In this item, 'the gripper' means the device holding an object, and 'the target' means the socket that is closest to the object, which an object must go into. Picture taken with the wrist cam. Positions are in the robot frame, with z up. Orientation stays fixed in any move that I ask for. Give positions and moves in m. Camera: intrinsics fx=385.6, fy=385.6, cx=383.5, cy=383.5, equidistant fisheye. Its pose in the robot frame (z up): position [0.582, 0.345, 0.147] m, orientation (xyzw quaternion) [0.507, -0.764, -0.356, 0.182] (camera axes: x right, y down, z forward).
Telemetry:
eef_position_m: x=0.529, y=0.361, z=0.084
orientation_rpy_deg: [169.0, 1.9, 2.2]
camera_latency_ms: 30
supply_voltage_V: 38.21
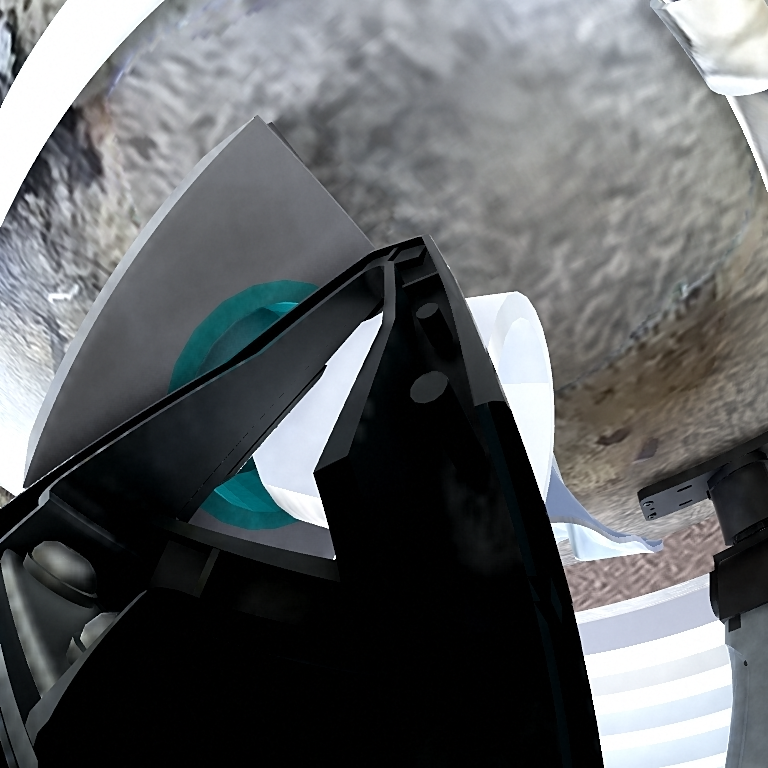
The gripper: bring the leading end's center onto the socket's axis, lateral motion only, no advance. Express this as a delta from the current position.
x=0.007, y=0.002, z=0.003

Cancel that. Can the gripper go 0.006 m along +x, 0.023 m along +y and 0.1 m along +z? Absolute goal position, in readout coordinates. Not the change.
x=0.535, y=0.384, z=0.184
